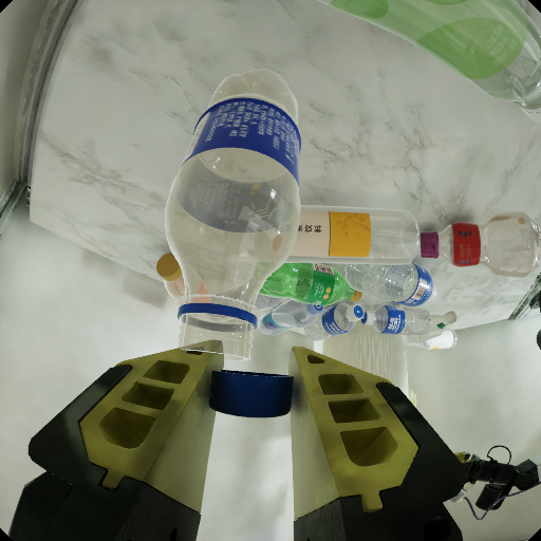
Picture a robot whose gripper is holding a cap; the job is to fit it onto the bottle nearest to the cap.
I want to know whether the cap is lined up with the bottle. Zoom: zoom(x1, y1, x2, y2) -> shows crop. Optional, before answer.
zoom(150, 240, 430, 520)
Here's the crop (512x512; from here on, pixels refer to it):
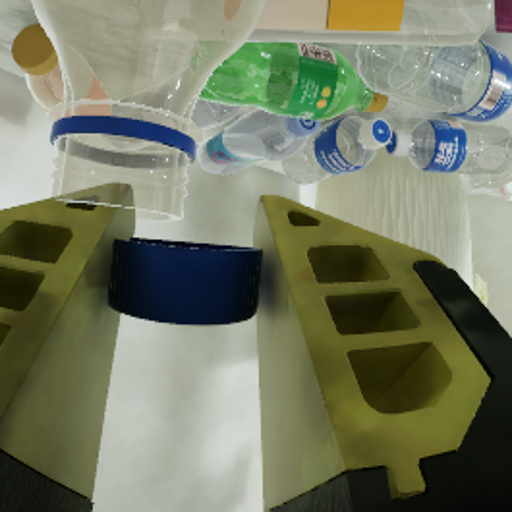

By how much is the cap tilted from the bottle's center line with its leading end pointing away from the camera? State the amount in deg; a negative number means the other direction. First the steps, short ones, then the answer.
If it were straight, the cap would be seen about 88° from end-on
It's seen about 92° from end-on
Its tail end leans 92 - 88 = 4° away from the camera, so its leading end points toward the camera
So: -4

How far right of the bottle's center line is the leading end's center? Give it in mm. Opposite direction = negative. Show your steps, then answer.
Leading end at (185, 244), bottle at (115, 213)
Gap along the axis ≈ 4.4 mm
Pushed straight on, it lands at (187, 220)
Its miss has a component of 72.4 px right
Scale that way ≈ 5.46 px/mm
Offset = 72.4 / 5.46 = 13.3 mm
So: 13.3
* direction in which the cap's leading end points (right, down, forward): [0.07, -0.93, 0.36]
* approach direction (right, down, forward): [0.07, -0.90, 0.42]
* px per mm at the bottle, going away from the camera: 0.6
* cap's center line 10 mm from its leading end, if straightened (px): (180, 297)
